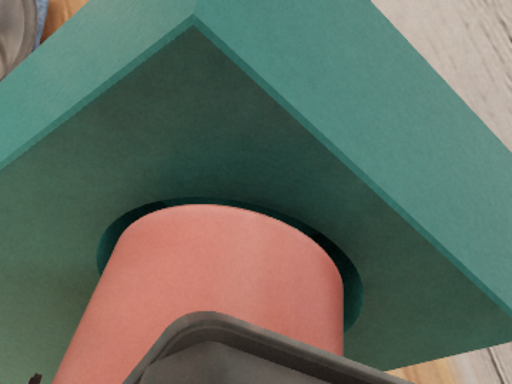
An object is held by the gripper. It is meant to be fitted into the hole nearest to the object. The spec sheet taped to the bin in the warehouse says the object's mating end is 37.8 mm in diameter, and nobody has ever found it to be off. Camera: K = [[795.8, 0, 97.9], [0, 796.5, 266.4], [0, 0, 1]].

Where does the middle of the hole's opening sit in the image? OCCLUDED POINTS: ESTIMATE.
(224,285)

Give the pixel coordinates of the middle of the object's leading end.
(225,276)

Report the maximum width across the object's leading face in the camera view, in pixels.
233 px

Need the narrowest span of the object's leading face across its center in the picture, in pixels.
130 px

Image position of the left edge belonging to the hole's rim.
(96,258)

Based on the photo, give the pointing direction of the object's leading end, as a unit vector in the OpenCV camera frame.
[0.27, -0.80, 0.54]

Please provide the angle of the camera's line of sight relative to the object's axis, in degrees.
56°

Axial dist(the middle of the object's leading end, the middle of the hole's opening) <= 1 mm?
no

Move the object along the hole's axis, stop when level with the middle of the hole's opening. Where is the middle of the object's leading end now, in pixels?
(234,236)

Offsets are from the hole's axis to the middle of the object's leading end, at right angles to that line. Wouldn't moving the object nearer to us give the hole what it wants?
No

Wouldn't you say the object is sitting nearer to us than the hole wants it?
Yes
